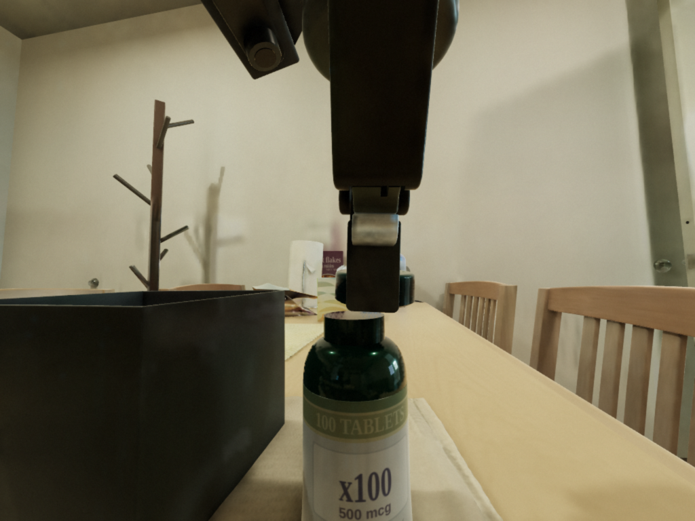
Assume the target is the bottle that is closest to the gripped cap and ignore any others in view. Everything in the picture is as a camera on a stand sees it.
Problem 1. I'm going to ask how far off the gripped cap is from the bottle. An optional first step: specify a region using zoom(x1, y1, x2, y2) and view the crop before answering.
zoom(280, 230, 460, 410)
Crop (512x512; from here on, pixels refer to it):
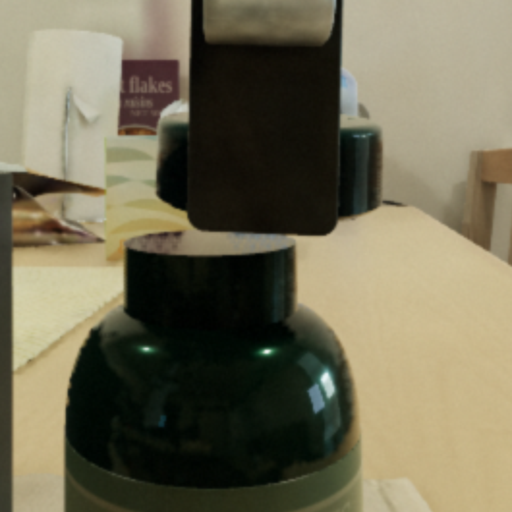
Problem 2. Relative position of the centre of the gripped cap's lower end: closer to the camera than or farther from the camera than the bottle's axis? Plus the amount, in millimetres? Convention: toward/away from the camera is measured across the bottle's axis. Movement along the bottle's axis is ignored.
Unclear from this view: somewhere between 6.0 mm closer and 4.0 mm farther. I'd look again from closer, or from another side.
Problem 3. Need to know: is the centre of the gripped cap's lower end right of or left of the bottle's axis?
Right
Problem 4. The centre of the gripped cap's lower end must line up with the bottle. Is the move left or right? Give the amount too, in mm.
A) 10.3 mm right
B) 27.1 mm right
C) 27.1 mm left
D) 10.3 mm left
D
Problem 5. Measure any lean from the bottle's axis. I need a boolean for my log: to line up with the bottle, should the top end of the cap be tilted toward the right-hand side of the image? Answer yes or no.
no
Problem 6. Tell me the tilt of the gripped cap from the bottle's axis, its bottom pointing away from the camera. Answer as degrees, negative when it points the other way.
7
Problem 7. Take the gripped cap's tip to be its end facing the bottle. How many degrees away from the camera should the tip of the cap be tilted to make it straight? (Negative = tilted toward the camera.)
-7°
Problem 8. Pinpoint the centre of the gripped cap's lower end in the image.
(266, 196)
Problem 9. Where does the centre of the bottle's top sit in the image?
(209, 241)
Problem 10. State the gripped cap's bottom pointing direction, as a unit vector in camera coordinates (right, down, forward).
[-0.02, 1.00, 0.05]
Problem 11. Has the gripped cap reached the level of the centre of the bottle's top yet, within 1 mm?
No
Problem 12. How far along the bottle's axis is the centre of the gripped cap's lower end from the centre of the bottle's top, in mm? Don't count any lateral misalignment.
7.6 mm
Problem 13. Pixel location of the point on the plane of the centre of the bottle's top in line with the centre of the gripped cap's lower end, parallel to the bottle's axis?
(267, 239)
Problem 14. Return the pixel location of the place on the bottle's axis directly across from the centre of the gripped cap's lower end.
(208, 197)
